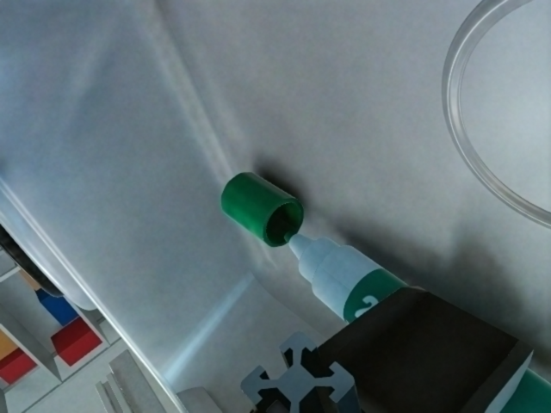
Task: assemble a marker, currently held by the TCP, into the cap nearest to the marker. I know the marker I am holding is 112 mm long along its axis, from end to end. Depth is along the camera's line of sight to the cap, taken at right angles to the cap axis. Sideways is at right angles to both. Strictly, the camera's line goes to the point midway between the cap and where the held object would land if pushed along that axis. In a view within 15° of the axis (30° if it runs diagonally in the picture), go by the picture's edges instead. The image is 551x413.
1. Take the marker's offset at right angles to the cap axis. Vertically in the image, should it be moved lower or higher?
Higher
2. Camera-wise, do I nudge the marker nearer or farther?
nearer
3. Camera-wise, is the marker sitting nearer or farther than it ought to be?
farther
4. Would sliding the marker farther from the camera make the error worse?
Yes
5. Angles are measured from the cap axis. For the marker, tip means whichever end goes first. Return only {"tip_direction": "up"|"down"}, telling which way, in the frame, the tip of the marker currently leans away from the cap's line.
{"tip_direction": "up"}
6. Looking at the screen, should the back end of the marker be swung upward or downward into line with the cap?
upward
